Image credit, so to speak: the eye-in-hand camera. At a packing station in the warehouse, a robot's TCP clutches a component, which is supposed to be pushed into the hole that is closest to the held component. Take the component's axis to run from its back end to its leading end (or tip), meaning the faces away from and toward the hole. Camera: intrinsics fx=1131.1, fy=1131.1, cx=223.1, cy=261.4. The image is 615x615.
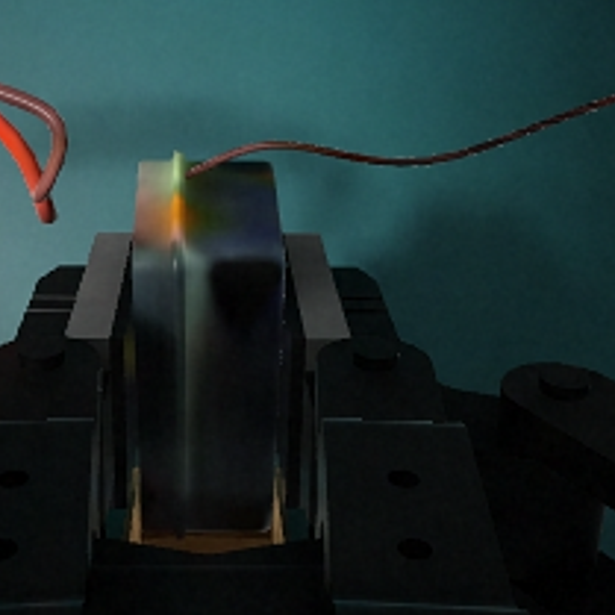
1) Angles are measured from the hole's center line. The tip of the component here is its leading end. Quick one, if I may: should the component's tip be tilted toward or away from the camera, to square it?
Toward
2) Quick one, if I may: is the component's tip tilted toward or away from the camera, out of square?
Away
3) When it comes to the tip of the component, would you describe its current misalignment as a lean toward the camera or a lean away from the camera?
Away
